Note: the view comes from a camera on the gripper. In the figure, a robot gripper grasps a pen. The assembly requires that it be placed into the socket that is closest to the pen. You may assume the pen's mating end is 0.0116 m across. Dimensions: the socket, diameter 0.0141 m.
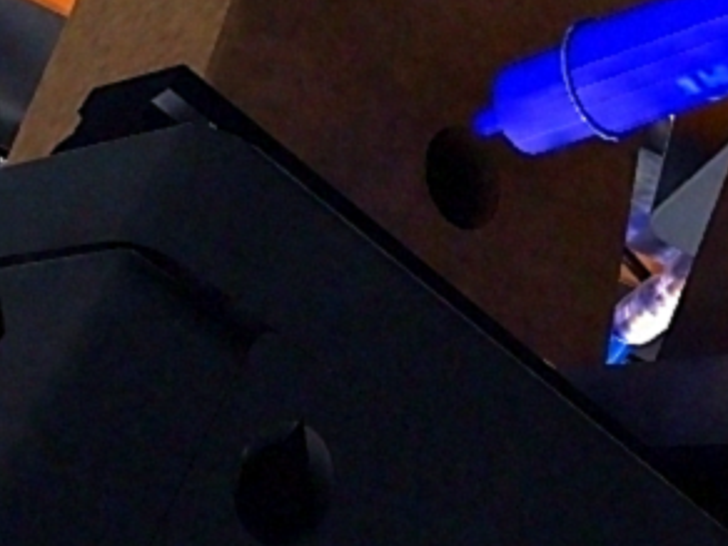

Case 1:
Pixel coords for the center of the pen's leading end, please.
x=476, y=126
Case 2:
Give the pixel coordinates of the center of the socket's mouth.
x=463, y=177
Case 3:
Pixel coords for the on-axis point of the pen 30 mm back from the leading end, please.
x=665, y=59
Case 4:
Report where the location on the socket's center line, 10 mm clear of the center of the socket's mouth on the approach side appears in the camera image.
x=521, y=160
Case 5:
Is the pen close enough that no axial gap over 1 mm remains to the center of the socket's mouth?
no
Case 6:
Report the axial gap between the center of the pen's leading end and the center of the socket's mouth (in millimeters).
7.4 mm
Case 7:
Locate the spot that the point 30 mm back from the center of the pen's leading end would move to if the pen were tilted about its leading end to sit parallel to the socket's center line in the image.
x=665, y=66
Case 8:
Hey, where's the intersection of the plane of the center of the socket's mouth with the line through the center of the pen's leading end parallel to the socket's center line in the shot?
x=434, y=139
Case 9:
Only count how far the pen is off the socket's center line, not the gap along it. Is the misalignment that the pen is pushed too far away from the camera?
No
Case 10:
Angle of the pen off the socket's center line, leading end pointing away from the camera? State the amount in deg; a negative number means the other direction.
-1
